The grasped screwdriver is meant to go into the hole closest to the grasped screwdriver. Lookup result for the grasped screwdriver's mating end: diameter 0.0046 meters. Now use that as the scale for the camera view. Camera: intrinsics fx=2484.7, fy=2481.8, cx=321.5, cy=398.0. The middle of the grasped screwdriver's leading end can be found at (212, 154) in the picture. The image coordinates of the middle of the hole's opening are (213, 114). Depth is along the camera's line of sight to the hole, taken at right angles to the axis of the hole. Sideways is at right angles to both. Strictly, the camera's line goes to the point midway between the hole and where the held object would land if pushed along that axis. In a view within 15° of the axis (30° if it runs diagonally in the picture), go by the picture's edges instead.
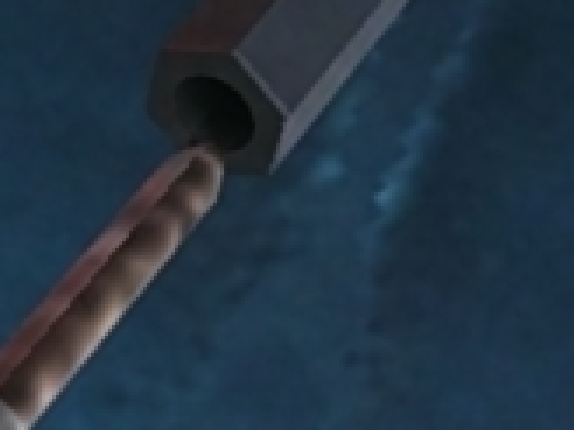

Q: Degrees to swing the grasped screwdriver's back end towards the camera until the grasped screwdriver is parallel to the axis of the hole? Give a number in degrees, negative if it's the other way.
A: -6

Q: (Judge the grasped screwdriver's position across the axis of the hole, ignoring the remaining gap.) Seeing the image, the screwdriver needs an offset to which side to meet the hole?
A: The left

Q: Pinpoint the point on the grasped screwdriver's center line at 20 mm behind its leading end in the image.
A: (86, 304)

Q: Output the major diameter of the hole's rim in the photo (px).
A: 92

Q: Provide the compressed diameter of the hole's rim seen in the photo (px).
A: 64

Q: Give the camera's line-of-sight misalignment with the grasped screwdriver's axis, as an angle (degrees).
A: 40

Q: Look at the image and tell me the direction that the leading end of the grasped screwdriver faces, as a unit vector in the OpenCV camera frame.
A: [0.39, -0.57, 0.73]

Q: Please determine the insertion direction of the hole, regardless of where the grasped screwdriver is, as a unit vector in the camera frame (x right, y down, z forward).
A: [0.43, -0.62, 0.65]

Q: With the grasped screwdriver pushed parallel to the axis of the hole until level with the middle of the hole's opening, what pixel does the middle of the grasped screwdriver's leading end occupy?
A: (234, 127)

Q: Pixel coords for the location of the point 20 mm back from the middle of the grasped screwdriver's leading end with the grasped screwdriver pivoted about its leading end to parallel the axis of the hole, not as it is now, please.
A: (74, 321)
